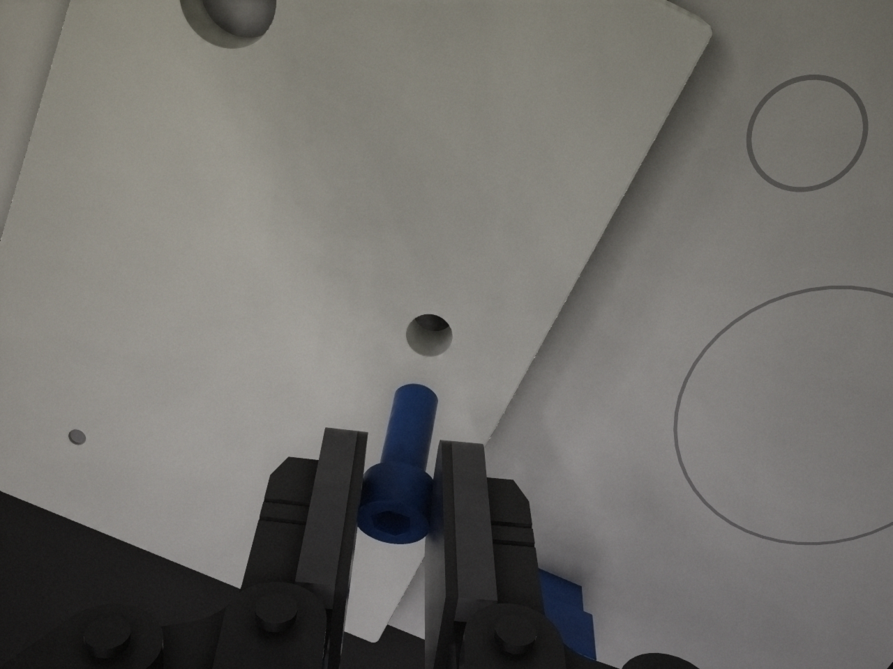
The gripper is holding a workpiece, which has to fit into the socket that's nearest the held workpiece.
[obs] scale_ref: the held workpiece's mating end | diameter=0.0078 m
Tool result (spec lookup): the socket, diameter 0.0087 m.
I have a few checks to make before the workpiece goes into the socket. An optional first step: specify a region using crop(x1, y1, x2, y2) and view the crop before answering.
crop(240, 270, 570, 600)
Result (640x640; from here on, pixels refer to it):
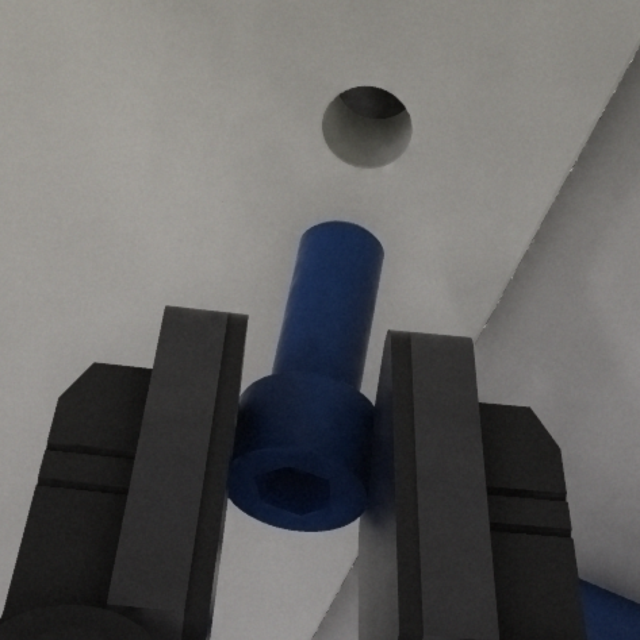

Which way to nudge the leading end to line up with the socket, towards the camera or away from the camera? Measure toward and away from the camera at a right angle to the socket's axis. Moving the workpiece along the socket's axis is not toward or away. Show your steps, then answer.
Leading end at [342, 246], socket at [366, 128]
Gap along the axis ≈ 22.8 mm
Pushed straight in, it lands at [363, 143]
Its miss has a component of 15.3 px away from the camera
Scale that way ≈ 8.99 px/mm
Offset = 15.3 / 8.99 = 1.7 mm
Answer: towards

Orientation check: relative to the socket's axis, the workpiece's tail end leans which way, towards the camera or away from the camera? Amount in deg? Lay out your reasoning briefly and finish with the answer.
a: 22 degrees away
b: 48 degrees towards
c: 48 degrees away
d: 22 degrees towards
If it were straight, the workpiece would be seen about 28° from end-on
It's seen about 50° from end-on
Its tail end leans 50 - 28 = 22° away from the camera, so its leading end points towards the camera
Answer: a
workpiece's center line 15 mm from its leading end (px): [316, 377]
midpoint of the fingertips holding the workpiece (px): [303, 466]
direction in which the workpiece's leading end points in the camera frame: [0.13, -0.72, 0.69]
